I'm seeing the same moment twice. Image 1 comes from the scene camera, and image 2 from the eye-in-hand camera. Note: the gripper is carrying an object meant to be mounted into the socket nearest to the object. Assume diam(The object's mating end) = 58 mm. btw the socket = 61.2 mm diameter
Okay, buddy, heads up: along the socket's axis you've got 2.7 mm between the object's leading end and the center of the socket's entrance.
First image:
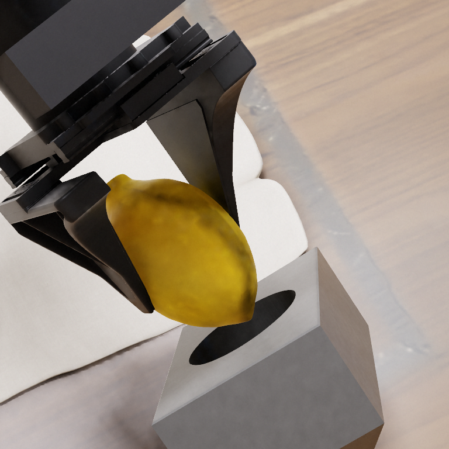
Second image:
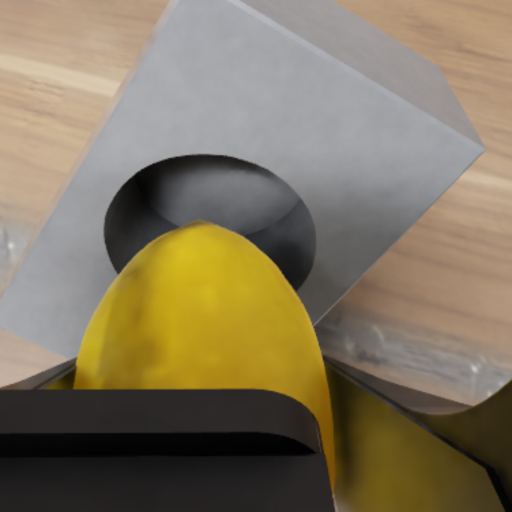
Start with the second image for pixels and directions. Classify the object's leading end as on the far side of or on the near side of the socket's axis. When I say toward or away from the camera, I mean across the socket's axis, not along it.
near side
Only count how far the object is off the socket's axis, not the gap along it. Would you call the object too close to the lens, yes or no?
Yes
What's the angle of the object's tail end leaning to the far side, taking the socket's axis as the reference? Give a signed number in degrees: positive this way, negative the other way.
23
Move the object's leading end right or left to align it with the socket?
right
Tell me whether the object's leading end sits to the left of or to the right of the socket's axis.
left
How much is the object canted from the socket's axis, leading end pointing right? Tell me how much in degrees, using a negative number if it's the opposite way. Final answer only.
-8
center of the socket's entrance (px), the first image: (241, 326)
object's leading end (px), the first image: (251, 319)
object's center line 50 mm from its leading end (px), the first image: (176, 247)
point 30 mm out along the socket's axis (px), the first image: (207, 275)
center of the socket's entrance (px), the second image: (209, 244)
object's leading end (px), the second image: (199, 221)
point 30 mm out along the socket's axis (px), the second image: (198, 326)
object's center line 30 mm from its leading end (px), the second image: (199, 331)
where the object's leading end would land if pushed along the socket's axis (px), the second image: (200, 215)
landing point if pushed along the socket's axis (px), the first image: (254, 324)
